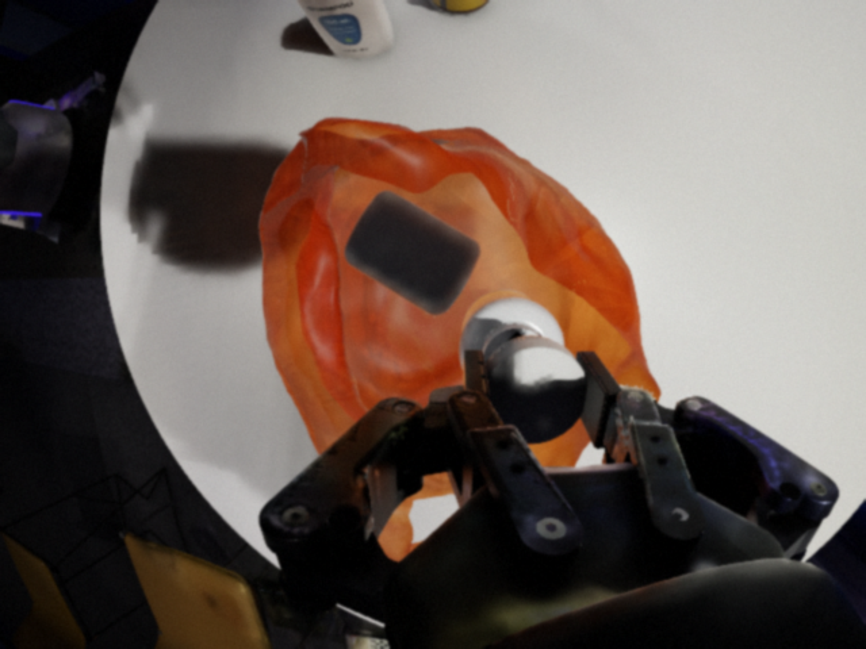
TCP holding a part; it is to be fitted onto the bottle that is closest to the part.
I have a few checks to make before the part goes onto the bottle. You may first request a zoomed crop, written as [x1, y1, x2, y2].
[430, 300, 610, 480]
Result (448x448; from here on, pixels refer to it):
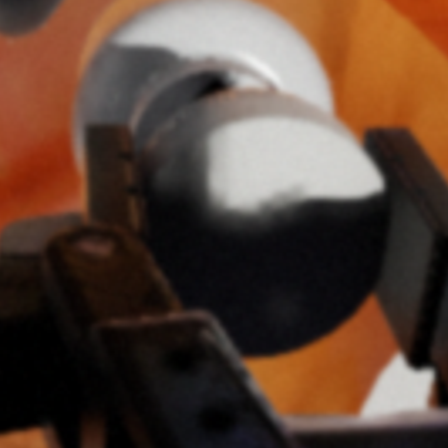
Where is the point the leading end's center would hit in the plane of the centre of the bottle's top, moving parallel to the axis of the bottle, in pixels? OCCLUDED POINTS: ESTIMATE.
(223, 150)
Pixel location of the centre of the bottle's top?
(215, 154)
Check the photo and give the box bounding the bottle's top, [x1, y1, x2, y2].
[129, 68, 299, 237]
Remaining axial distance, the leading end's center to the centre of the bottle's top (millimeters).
Hard to tell when looking along the axis: about 25 to 46 mm. A side view would help.
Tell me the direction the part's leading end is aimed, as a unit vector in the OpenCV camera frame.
[0.04, -0.30, 0.95]
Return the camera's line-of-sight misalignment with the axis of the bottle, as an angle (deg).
14°
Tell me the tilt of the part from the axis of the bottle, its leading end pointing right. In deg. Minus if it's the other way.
-3
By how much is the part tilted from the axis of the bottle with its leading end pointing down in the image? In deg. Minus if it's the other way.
-9
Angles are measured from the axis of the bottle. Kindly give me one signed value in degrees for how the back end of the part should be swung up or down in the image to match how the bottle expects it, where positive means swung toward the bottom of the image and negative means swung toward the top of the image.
-9°
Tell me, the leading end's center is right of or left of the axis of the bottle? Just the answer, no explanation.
Right
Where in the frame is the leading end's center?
(244, 197)
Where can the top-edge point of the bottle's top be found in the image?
(218, 68)
